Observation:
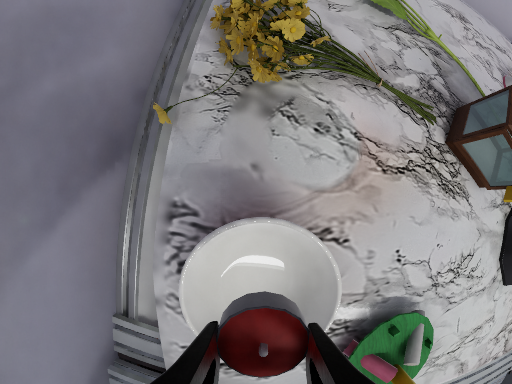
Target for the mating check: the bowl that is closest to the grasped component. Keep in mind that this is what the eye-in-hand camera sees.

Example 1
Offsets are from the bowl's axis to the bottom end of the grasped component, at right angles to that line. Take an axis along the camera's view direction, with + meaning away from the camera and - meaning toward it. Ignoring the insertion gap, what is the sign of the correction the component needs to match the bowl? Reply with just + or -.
+
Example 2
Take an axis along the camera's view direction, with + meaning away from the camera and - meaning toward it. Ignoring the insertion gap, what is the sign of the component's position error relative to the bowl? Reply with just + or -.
-
